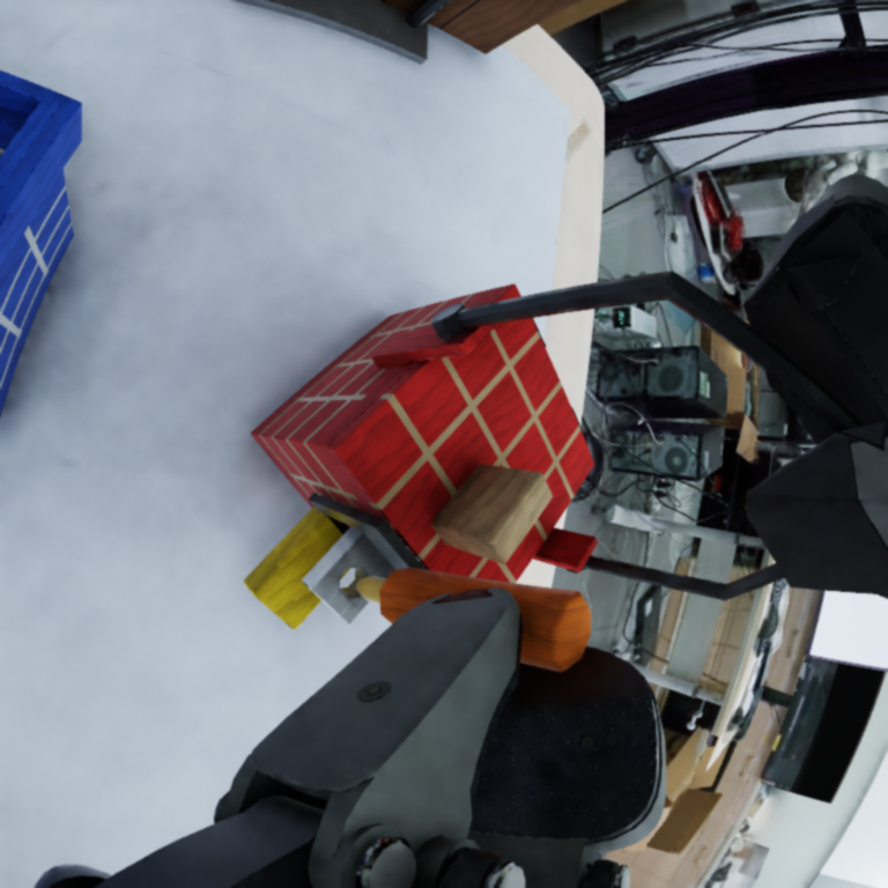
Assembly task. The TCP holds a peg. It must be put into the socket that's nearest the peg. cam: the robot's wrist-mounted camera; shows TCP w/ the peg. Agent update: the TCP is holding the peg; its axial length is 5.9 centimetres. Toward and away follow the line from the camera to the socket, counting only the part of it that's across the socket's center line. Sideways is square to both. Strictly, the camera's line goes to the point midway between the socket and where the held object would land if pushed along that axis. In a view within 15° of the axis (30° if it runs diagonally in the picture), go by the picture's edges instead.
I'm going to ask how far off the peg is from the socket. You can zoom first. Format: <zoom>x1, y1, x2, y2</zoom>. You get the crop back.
<zoom>310, 510, 450, 650</zoom>
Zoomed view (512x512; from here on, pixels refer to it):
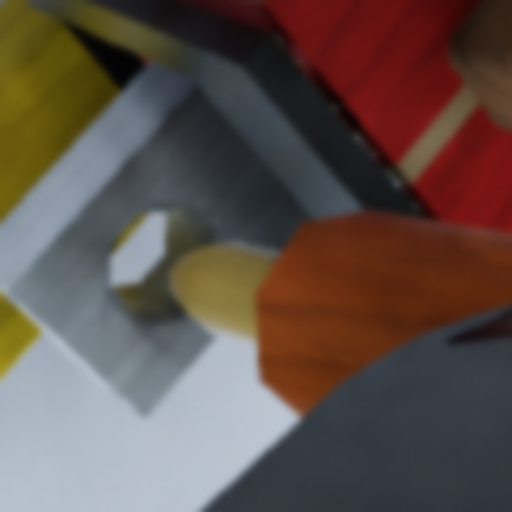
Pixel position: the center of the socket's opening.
(162, 265)
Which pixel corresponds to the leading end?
(187, 277)
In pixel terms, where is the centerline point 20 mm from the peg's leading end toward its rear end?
(384, 329)
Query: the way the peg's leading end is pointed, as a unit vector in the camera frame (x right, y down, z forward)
[-0.72, 0.08, 0.69]
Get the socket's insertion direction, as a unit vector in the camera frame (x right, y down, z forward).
[-0.64, -0.07, 0.76]
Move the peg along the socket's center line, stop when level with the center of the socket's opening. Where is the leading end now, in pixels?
(164, 263)
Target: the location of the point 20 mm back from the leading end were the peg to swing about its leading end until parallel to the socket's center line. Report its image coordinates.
(358, 381)
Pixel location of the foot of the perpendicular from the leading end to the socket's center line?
(185, 279)
